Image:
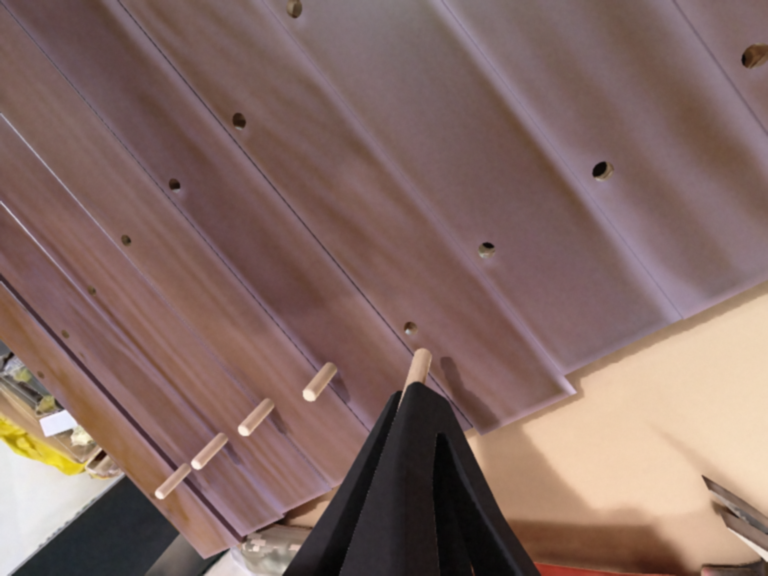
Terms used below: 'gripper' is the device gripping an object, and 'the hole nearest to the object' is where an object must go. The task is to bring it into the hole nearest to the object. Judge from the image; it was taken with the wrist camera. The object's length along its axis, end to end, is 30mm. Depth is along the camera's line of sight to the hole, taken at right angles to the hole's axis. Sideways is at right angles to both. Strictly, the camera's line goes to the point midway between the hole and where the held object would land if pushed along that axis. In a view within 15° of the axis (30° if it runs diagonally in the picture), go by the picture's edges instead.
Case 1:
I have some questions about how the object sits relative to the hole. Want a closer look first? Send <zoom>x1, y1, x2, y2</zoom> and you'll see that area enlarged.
<zoom>390, 300, 490, 400</zoom>
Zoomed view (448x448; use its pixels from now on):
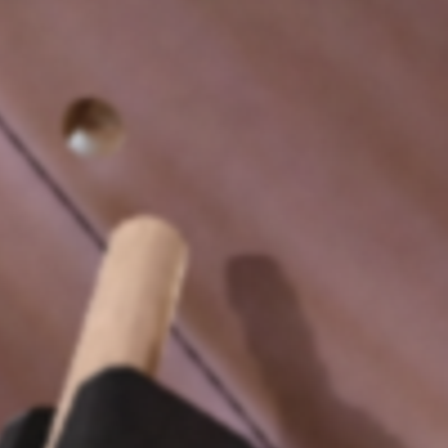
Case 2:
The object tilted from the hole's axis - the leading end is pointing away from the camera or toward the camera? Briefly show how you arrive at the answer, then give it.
If it were straight, the object would be seen about 32° from end-on
It's seen about 40° from end-on
Its tail end leans 40 - 32 = 8° away from the camera, so its leading end points toward the camera
So: Toward
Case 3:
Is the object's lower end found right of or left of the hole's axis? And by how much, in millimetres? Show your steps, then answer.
Leading end at [150, 242], hole at [93, 128]
Gap along the axis ≈ 16.0 mm
Pushed straight in, it lands at [194, 144]
Its miss has a component of 98.2 px right
Scale that way ≈ 12.39 px/mm
Offset = 98.2 / 12.39 = 7.9 mm
So: Right, 7.9 mm
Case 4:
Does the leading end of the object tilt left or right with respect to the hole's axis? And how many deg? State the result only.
Left, 6°
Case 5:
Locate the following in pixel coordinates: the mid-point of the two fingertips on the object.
[133, 425]
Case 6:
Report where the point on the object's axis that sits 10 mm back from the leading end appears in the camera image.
[125, 333]
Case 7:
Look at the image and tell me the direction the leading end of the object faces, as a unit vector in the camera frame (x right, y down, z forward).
[0.25, -0.49, 0.83]
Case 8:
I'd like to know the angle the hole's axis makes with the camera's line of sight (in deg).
30°
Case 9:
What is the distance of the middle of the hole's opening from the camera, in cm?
15.3 cm
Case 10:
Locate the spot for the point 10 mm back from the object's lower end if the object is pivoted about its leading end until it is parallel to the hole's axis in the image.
[117, 314]
